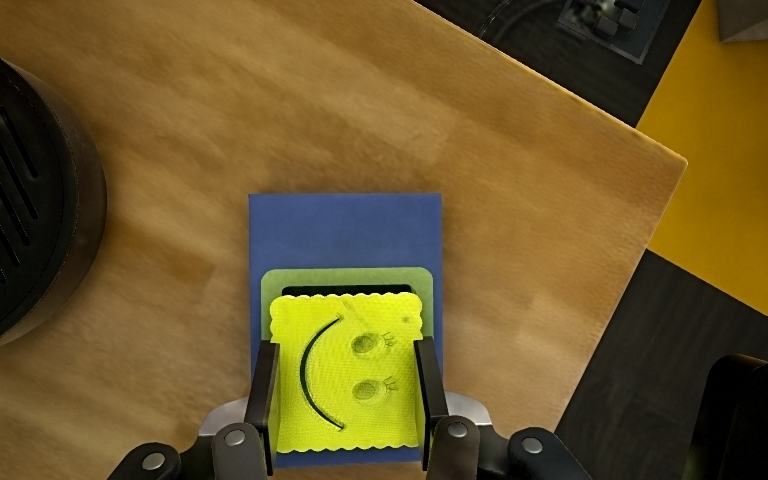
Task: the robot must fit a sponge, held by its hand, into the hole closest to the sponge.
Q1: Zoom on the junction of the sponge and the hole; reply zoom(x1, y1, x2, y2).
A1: zoom(220, 230, 470, 480)
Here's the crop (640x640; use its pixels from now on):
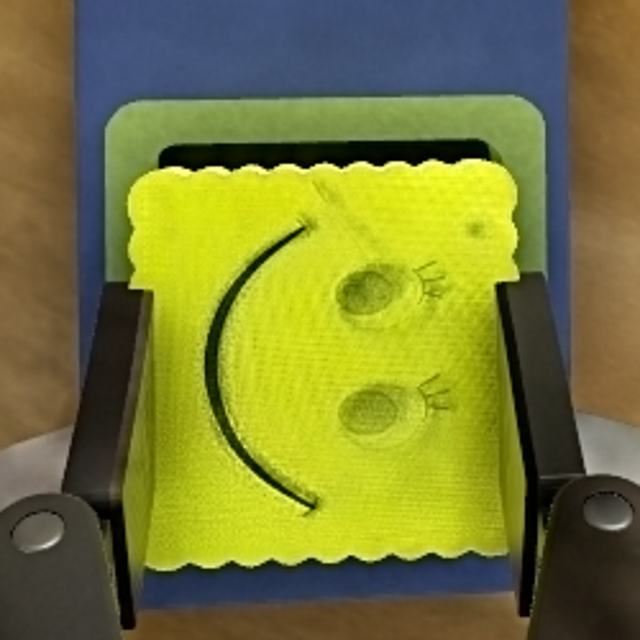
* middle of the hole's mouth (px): [330, 317]
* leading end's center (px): [328, 338]
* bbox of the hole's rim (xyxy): [148, 138, 506, 501]
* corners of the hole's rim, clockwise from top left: [148, 144], [503, 138], [506, 486], [153, 501]
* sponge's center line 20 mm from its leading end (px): [327, 361]
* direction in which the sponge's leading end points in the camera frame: [-0.06, 0.07, 1.00]
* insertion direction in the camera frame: [-0.09, -0.01, 1.00]

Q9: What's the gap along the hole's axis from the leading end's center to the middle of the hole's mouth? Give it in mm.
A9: Hard to tell from nearly end-on: roughly 0 to 21 mm. A look from the side would settle it.
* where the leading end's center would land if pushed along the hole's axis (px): [327, 332]

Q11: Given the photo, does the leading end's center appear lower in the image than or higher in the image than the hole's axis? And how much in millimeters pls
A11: lower, 2.2 mm

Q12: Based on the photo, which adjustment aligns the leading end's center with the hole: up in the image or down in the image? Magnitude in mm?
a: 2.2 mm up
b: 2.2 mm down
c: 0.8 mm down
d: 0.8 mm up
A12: a

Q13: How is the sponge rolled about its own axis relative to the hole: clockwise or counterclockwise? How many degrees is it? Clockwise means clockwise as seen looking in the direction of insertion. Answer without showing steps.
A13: counterclockwise, 1°

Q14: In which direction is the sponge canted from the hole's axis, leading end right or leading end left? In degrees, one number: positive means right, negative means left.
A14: 2

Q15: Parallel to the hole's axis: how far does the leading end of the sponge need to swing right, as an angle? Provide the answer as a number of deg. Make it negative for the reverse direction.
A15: -2
